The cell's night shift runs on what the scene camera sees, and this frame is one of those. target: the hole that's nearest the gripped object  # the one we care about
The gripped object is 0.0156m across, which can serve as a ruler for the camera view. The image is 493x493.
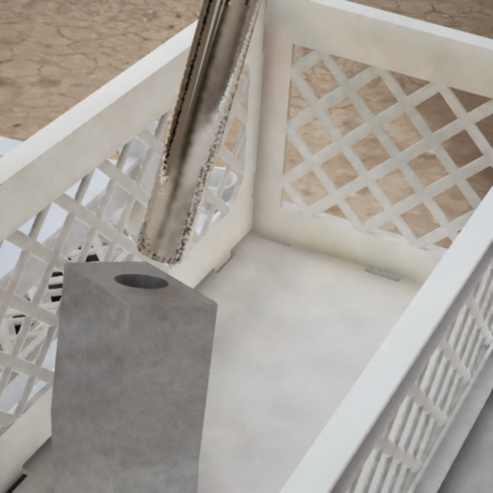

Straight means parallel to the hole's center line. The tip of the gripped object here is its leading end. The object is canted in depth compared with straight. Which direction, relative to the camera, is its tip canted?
Away from the camera
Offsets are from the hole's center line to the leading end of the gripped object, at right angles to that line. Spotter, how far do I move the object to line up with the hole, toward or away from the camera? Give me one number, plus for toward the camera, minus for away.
-3 mm
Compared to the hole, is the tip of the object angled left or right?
Left.
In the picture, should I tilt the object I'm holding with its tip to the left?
No
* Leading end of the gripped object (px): x=161, y=251
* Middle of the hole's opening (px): x=141, y=281
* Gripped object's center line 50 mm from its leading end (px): x=205, y=97
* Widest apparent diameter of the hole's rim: 55 px
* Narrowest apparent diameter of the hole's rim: 14 px
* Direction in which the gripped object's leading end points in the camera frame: [-0.27, 0.88, 0.38]
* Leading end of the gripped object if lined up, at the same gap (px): x=144, y=247
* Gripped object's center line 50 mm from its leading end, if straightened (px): x=180, y=86
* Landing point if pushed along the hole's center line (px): x=158, y=285
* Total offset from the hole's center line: 6 mm
